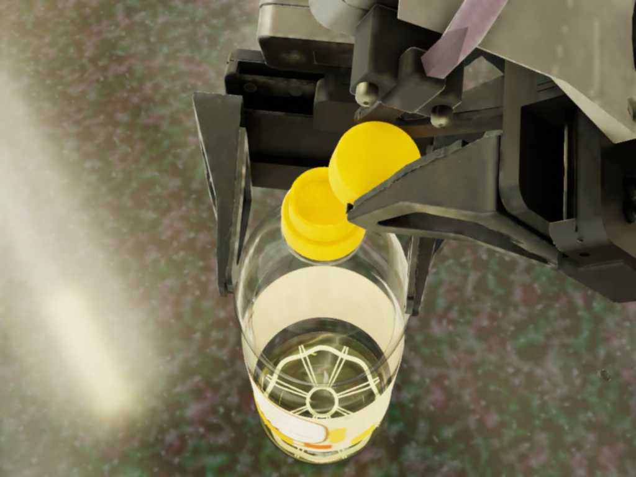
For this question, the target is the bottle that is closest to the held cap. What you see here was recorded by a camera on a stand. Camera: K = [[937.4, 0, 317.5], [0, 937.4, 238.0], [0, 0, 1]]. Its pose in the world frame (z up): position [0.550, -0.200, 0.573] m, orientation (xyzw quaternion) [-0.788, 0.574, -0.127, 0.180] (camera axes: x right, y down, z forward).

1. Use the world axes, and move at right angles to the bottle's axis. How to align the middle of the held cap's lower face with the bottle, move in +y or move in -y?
+y
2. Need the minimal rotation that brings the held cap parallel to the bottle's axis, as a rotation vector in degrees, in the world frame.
[-11, 4, 0]
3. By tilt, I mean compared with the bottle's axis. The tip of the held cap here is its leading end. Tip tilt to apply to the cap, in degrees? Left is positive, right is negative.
-10°
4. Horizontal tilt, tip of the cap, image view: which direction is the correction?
Right
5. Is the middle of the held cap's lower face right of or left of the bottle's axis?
Right
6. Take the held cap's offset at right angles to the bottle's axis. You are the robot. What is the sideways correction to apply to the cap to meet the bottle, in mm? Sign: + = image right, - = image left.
-15.8 mm
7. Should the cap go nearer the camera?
No
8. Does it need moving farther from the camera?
Yes.
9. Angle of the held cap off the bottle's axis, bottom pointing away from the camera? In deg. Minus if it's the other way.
6
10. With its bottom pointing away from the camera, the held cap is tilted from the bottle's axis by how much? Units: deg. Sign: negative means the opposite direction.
6
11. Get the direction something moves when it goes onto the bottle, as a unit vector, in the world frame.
[0.00, 0.00, -1.00]
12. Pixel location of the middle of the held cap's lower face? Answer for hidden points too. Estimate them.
[371, 175]
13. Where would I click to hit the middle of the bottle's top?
[324, 196]
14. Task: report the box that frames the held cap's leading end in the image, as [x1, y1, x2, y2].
[328, 135, 413, 216]
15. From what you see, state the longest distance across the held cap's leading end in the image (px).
87
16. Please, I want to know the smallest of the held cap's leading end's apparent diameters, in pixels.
79
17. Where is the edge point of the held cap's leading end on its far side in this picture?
[373, 135]
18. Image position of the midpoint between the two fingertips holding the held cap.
[364, 170]
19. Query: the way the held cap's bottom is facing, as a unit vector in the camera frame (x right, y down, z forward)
[-0.16, 0.31, 0.94]
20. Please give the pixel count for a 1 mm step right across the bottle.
2.8
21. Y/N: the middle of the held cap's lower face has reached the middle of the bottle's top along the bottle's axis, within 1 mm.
No
